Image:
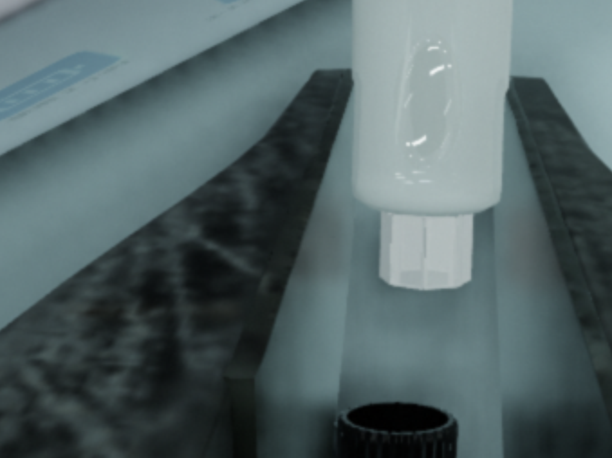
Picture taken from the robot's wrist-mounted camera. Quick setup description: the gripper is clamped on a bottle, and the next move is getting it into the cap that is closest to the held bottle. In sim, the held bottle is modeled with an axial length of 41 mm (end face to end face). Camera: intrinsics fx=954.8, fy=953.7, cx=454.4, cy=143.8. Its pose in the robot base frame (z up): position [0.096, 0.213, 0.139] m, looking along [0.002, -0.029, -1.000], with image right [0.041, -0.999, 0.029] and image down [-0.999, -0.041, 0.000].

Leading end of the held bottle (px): (425, 278)
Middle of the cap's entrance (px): (397, 417)
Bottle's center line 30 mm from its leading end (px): (431, 54)
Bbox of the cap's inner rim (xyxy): [346, 403, 449, 432]
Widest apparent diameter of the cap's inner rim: 102 px
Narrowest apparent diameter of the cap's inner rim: 29 px
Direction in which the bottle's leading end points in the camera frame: [-0.03, 0.99, 0.11]
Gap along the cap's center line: 18.8 mm
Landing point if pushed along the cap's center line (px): (419, 417)
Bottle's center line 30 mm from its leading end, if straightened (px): (434, 55)
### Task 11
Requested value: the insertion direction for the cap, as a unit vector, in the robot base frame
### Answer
[-1.00, 0.00, 0.00]
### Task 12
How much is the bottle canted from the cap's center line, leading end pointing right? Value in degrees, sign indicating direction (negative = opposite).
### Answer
1
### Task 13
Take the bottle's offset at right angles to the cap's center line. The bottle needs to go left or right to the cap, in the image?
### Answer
Left
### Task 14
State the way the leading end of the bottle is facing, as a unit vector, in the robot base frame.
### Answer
[-0.99, -0.01, -0.11]
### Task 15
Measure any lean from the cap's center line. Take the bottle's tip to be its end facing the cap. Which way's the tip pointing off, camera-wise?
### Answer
Away from the camera.
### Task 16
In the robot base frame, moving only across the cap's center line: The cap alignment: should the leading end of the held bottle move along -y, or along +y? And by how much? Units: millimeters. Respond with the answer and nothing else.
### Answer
+y, 2.9 mm
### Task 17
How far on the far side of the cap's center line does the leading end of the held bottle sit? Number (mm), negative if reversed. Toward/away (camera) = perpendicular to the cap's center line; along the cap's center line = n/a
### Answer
0.0
